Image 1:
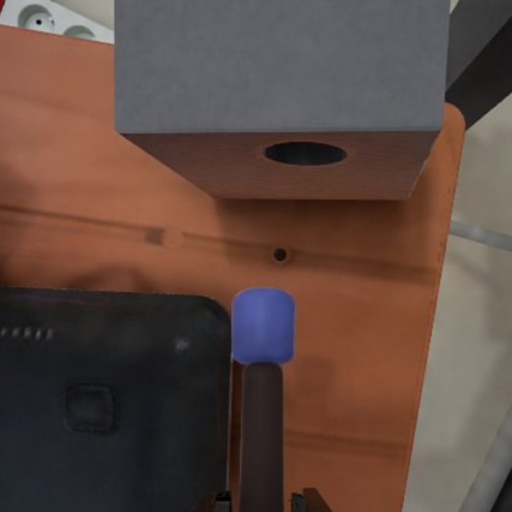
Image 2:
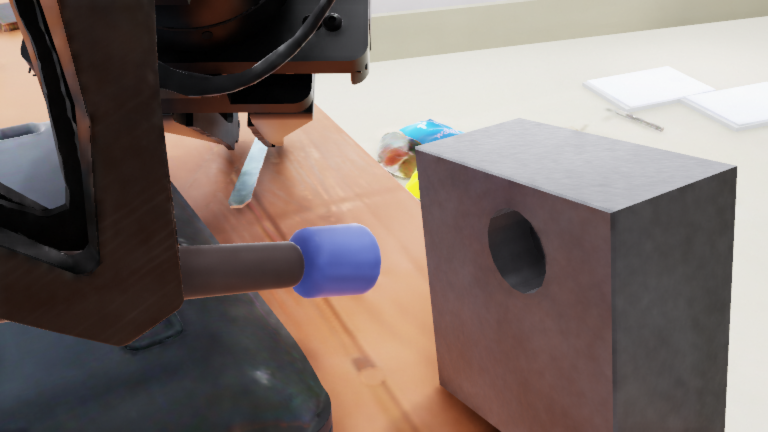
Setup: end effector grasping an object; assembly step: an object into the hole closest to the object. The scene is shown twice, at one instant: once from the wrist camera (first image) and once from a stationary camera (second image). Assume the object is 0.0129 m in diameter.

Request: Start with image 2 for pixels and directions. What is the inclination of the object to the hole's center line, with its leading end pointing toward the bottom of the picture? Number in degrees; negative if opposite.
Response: 12

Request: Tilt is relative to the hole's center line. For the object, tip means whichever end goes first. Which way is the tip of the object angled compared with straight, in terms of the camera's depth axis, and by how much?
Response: Away from the camera, 11°

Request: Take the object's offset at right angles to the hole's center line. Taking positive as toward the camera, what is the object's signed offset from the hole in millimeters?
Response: -3 mm

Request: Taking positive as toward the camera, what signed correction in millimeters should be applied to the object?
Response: +3 mm
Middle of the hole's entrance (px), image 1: (305,154)
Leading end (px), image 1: (264,292)
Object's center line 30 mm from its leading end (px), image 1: (262,442)
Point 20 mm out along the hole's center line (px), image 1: (301,251)
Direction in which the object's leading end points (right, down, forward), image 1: [0.00, -0.98, 0.18]
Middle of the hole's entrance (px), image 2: (515,251)
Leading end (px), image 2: (367,258)
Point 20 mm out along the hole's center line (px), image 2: (430,282)
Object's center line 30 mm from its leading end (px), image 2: (213,270)
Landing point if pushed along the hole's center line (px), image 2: (492,215)
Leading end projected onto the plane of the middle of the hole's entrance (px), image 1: (268,146)

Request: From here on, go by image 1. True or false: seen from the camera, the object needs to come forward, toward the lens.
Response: False

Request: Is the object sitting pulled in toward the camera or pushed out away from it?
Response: Pulled in toward the camera, 5 mm.

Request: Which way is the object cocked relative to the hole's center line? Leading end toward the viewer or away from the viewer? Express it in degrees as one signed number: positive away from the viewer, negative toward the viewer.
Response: 16
